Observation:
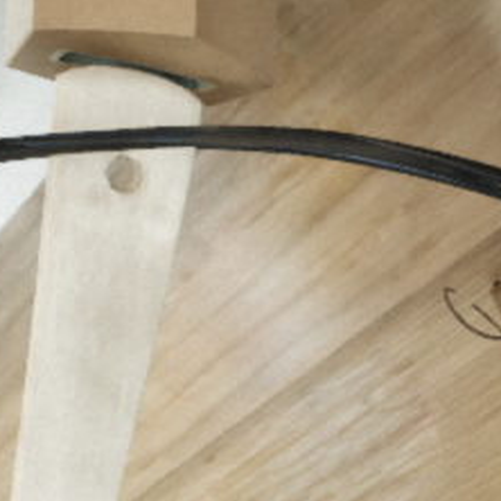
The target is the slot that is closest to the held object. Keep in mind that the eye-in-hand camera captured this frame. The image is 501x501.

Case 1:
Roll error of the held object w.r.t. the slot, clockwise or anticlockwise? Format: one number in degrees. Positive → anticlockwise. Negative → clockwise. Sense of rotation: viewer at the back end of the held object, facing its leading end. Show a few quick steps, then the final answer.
Across its leading end, its midline runs from [80, 59] to [185, 83]
Matched to the slot, that would run from [80, 59] to [185, 83]
So it's rolled about 0°
Final answer: 0
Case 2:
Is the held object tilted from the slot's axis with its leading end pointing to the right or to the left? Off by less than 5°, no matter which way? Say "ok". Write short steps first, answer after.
Leading end at [134, 70]
50 mm back along its center line: [101, 316]
If it were straight, that would be at [113, 322]
The difference has a component of 13.2 px to the left
At about 5.26 px/mm, that's 13.2 / 5.26 = 2.5 mm
Its back end leans asin(2.5 / 50) = 3° that way, so its leading end points to the right
Final answer: ok
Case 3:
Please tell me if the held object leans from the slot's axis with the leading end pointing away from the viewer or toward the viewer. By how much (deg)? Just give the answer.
7° toward
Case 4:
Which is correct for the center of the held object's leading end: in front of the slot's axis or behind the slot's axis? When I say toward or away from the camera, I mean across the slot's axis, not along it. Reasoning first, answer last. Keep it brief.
Leading end at [134, 70], slot at [135, 70]
Gap along the axis ≈ 2.0 mm
Pushed straight in, it lands at [134, 61]
Its miss has a component of 8.6 px toward the viewer
Scale that way ≈ 1.52 px/mm
Offset = 8.6 / 1.52 = 5.7 mm
Final answer: In front
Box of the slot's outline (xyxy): [59, 52, 207, 89]
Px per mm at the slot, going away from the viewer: 1.5
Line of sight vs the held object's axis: 79°
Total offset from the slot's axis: 5.7 mm
